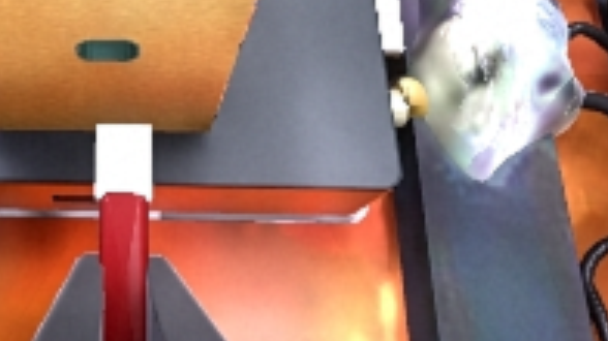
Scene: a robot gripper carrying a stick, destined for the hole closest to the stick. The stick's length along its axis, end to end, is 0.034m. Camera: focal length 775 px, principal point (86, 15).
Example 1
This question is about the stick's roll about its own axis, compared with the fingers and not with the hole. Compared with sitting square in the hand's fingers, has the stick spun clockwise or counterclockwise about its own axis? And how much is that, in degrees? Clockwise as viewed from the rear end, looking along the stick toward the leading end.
Counterclockwise, 1°
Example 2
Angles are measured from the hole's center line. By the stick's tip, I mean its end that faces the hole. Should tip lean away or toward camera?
away
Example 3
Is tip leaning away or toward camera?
toward
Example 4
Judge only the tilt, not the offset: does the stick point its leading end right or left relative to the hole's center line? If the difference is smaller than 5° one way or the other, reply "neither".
neither
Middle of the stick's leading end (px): (123, 128)
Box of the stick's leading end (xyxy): [96, 124, 151, 131]
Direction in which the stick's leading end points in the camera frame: [0.02, -0.93, 0.37]
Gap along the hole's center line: 12.1 mm
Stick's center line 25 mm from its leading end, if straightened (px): (123, 311)
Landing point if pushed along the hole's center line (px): (123, 51)
